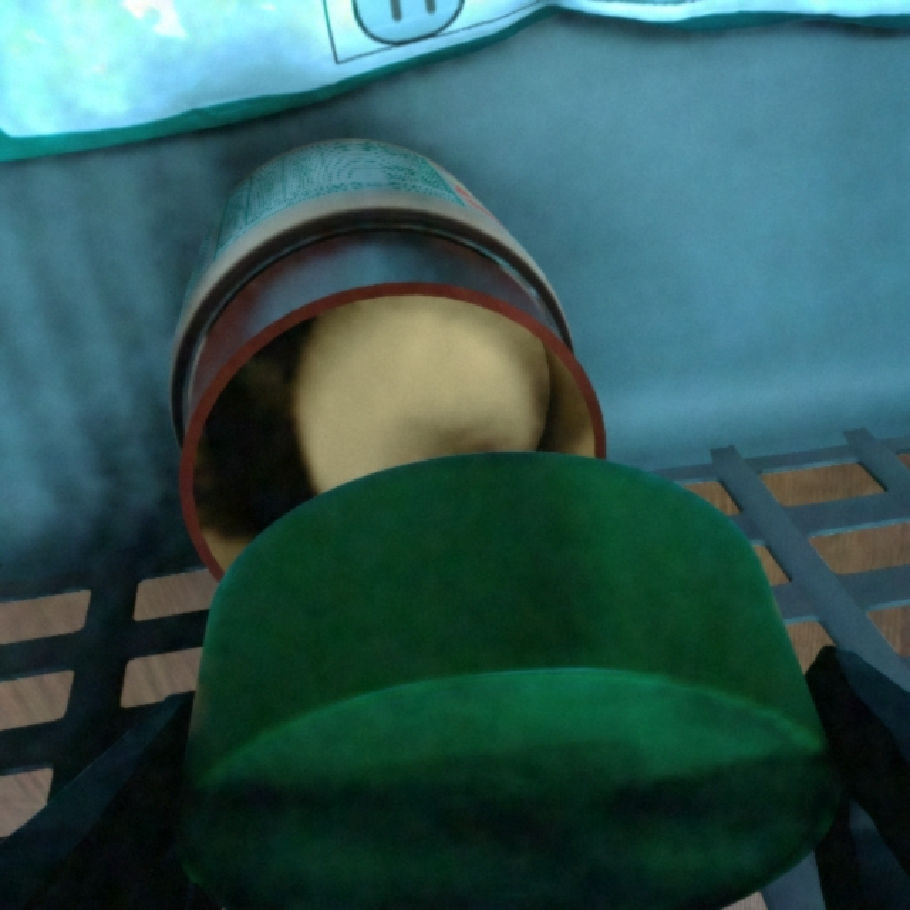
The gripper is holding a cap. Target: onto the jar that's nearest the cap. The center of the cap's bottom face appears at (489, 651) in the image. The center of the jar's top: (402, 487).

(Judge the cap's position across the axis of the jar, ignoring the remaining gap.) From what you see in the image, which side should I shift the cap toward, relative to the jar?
The left
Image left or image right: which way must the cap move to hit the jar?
Image left
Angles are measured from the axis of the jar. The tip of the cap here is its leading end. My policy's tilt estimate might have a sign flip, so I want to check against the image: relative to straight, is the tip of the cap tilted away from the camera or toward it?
The tip is tilted toward the camera.
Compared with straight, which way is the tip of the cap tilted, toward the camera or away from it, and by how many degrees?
Toward the camera, 11°
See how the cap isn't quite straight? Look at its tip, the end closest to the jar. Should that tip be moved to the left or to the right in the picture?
Left
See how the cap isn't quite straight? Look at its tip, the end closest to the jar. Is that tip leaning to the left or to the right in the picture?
Right
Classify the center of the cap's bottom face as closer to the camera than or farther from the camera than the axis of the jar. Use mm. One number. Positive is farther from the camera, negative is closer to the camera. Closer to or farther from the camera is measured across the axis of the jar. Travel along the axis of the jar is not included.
10.6
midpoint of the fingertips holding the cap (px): (499, 712)
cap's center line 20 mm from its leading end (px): (504, 814)
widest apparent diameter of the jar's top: 433 px
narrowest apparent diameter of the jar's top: 363 px
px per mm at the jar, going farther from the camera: 6.0
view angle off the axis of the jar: 33 degrees
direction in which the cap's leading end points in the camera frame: [-0.05, -0.68, 0.73]
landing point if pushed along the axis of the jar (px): (452, 536)
